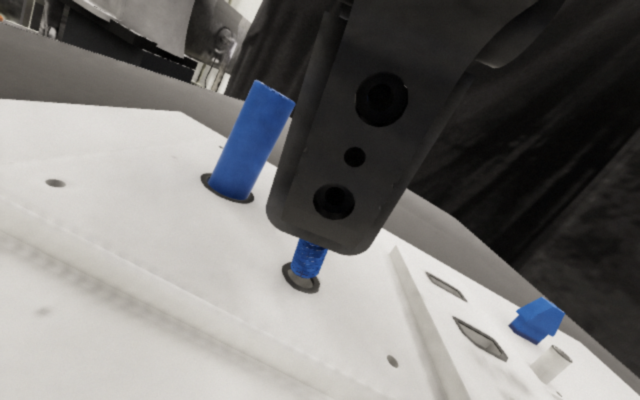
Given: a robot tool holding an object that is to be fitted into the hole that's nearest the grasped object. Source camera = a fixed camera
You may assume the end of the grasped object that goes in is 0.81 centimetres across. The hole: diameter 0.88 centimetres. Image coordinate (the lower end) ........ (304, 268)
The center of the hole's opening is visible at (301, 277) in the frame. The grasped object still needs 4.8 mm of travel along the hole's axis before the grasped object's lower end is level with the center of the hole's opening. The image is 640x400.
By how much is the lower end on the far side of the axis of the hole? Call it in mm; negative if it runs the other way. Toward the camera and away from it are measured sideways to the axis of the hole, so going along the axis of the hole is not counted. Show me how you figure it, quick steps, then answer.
Lower end at (304, 268), hole at (301, 277)
Gap along the axis ≈ 4.8 mm
Pushed straight in, it lands at (296, 280)
Its miss has a component of 5.6 px to the near side
Scale that way ≈ 1.89 px/mm
Offset = 5.6 / 1.89 = 3.0 mm
=> -3.0

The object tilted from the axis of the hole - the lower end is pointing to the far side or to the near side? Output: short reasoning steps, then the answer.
If it were straight, the object would be seen about 61° from end-on
It's seen about 45° from end-on
Its top leans 61 - 45 = 16° to the near side, so its lower end points to the far side
=> far side

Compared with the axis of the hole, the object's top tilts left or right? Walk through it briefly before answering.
Lower end at (304, 268)
10 mm back along its center line: (314, 241)
If it were straight, that would be at (322, 240)
The difference has a component of 6.2 px left
At about 3.79 px/mm, that's 6.2 / 3.79 = 1.6 mm
Its top leans asin(1.6 / 10) = 9° that way, so its lower end points right
=> left

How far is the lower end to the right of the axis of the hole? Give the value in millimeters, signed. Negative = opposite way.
-0.5
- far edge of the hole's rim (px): (305, 270)
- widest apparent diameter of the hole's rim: 30 px
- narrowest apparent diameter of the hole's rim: 16 px
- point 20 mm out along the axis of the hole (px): (336, 222)
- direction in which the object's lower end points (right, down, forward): [-0.27, 0.82, 0.51]
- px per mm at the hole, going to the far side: 1.8
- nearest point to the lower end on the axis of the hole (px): (309, 264)
